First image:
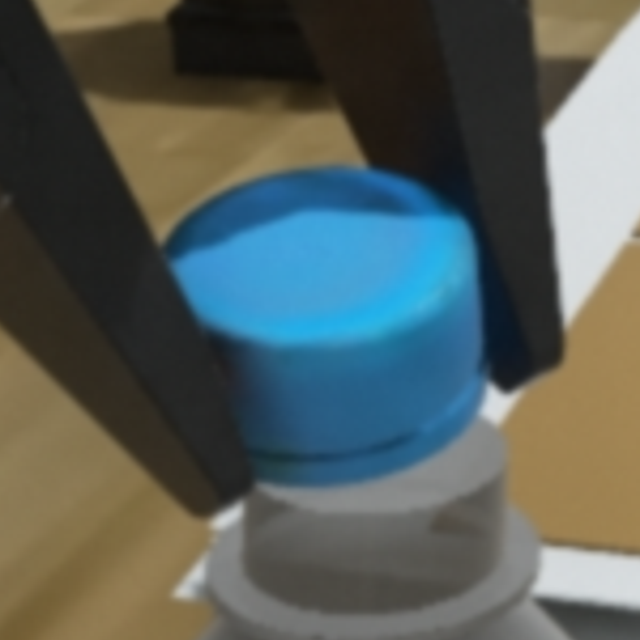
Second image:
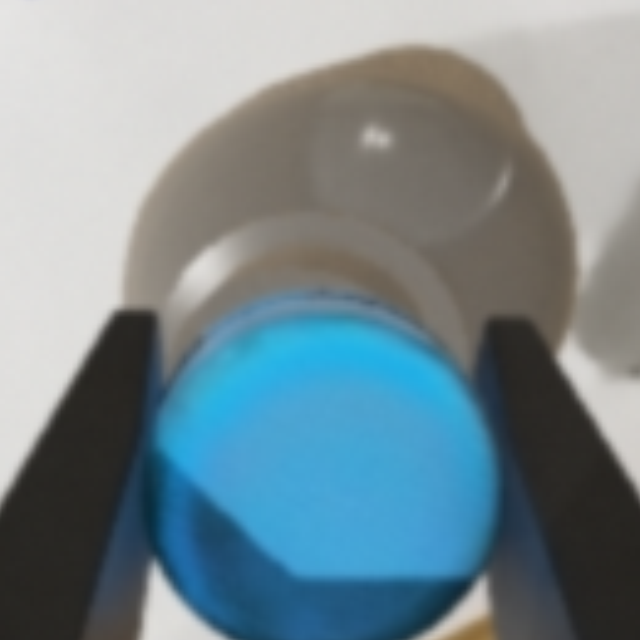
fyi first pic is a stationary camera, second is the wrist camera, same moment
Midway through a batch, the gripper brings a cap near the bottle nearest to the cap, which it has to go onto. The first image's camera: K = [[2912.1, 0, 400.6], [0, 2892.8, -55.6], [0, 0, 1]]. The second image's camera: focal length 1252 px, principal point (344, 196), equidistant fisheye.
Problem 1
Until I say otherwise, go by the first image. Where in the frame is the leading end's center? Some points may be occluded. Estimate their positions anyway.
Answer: (326, 384)
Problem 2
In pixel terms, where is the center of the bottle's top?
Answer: (376, 452)
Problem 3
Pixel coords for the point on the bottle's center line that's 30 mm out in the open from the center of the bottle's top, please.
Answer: (362, 167)
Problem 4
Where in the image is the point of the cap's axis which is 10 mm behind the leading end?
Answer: (317, 301)
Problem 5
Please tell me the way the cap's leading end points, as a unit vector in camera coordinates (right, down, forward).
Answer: [0.07, 0.88, 0.48]
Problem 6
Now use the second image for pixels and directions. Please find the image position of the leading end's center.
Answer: (318, 455)
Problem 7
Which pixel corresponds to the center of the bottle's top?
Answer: (293, 393)
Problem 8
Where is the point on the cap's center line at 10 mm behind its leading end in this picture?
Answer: (324, 481)
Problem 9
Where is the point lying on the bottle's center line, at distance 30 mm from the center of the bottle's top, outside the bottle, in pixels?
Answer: (251, 526)
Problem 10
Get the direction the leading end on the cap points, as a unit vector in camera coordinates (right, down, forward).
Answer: [-0.07, -0.03, 1.00]
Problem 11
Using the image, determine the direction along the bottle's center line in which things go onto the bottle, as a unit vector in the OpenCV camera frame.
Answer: [0.07, -0.20, 0.98]
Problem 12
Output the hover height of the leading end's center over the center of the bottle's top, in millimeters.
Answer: 6.8
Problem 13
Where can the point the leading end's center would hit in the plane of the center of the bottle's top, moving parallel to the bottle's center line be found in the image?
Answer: (324, 428)
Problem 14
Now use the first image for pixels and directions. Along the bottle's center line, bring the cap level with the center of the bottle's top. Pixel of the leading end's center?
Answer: (329, 447)
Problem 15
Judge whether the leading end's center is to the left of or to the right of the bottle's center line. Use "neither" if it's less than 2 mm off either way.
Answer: Left
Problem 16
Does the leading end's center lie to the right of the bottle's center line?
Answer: No
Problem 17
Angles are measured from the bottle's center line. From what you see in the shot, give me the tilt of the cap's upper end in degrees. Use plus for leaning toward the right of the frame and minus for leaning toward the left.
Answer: -2°
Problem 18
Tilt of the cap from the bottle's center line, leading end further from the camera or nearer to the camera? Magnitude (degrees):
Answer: 12 degrees further
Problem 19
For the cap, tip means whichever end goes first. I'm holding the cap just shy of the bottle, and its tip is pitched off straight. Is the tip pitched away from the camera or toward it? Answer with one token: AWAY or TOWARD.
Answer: AWAY
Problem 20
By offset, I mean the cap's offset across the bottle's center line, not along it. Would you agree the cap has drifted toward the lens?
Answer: No
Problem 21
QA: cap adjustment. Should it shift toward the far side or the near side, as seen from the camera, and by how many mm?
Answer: Near side, 1.7 mm
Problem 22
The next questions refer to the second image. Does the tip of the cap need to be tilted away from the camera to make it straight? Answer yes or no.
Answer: no
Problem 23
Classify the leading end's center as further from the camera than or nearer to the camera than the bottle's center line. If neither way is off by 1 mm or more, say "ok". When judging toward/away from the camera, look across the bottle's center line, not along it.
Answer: Further
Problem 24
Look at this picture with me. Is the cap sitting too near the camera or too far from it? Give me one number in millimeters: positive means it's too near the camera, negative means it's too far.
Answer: -2.8 mm
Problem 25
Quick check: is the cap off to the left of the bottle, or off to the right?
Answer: It's off to the right.
